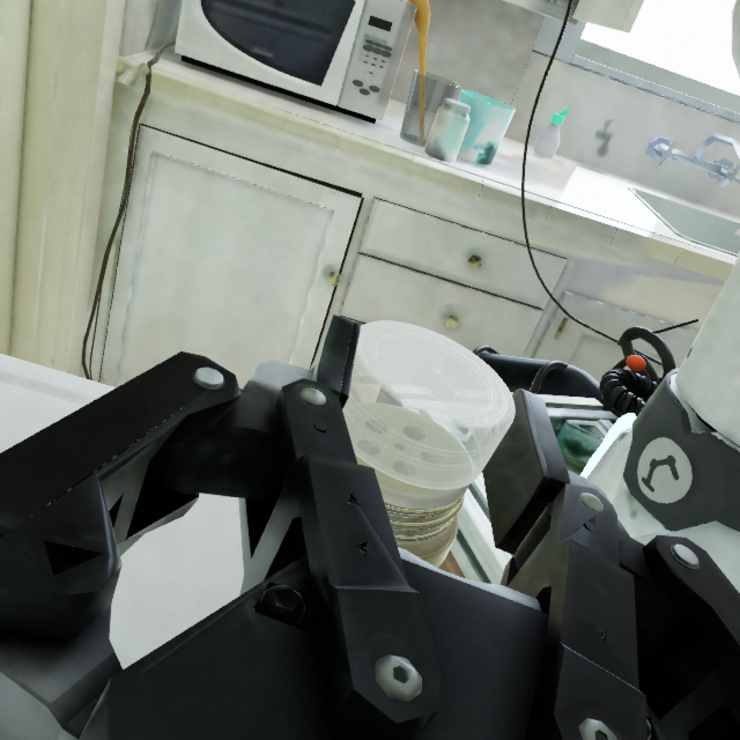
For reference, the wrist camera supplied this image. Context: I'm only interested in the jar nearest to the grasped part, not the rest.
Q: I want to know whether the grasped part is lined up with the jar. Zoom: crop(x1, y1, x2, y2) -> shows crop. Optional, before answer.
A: crop(250, 270, 560, 580)
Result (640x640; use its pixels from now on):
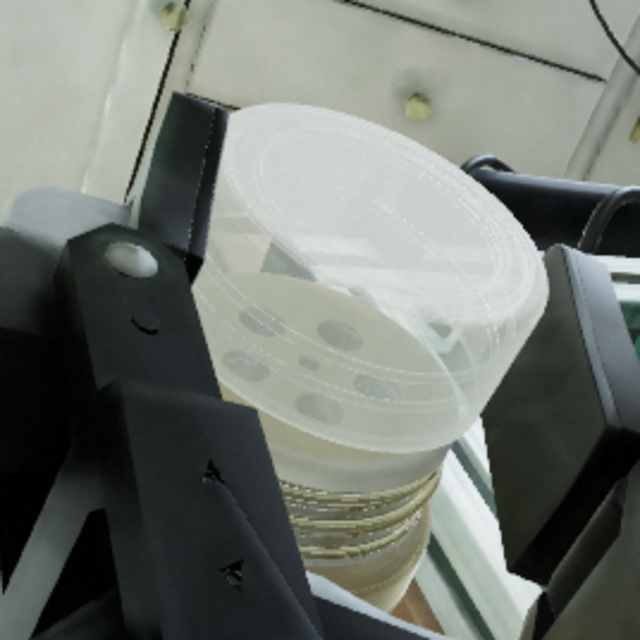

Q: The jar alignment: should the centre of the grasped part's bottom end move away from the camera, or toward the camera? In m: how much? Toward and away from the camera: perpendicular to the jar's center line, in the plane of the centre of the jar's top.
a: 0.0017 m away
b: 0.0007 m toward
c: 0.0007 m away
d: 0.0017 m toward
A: d

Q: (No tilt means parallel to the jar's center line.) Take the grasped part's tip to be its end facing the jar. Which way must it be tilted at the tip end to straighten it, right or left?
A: right

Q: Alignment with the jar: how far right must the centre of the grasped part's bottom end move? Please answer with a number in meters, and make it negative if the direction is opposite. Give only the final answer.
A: 0.0005

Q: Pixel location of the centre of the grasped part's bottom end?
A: x=320, y=323

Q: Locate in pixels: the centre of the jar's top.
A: x=309, y=361

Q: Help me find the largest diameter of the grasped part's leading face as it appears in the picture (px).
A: 362 px

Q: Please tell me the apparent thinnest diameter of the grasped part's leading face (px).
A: 188 px

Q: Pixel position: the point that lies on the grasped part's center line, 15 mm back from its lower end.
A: x=372, y=226

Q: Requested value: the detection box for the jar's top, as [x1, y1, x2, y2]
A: [155, 268, 461, 471]

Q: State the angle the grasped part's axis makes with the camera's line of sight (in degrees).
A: 59°

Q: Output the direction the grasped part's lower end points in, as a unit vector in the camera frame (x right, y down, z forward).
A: [-0.38, 0.79, 0.48]

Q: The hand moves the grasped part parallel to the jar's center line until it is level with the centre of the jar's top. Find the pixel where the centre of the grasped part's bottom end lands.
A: x=308, y=353
